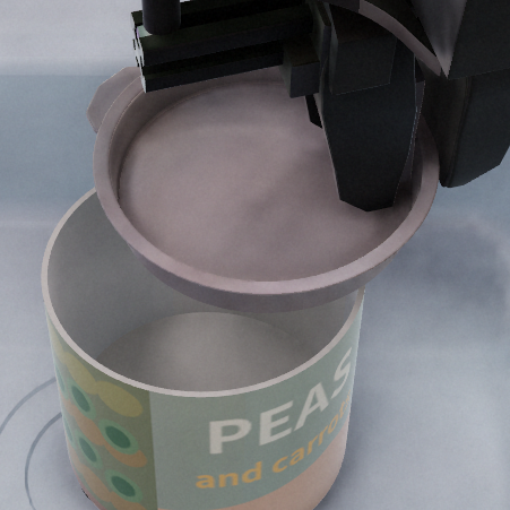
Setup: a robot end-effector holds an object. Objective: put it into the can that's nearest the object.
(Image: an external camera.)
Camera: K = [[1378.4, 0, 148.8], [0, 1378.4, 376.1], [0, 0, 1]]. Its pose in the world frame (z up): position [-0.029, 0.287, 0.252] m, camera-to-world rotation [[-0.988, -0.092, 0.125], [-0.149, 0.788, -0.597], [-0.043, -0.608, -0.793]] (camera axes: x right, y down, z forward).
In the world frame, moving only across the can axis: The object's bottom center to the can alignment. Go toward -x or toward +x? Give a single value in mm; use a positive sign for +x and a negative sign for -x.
9.9

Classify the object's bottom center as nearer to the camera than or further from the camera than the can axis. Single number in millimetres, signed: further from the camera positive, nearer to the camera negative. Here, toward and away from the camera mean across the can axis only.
16.6

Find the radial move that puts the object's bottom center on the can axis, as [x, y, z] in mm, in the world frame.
[9.9, 17.8, 0.0]

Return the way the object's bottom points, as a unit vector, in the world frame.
[0.01, -0.07, -1.00]

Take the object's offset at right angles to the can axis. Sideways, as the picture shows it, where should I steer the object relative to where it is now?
Further left

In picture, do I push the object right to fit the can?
No

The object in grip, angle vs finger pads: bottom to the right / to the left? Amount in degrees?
1° left

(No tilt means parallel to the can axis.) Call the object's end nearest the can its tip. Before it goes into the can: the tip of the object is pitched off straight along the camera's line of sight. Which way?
Away from the lens

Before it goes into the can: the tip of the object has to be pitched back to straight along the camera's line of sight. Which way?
Toward the lens

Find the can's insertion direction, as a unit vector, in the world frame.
[0.00, 0.00, -1.00]

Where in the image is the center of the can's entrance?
(203, 266)

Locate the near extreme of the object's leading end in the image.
(264, 313)

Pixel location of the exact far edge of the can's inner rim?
(205, 157)

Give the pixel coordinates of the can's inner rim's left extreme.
(46, 266)

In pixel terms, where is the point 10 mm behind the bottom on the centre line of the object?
(264, 158)

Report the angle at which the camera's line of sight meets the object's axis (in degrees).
41

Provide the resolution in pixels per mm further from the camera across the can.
3.8

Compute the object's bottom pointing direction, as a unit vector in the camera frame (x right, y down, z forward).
[0.04, 0.55, 0.83]

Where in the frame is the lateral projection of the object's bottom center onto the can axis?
(202, 254)

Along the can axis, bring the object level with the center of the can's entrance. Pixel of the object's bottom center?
(263, 205)
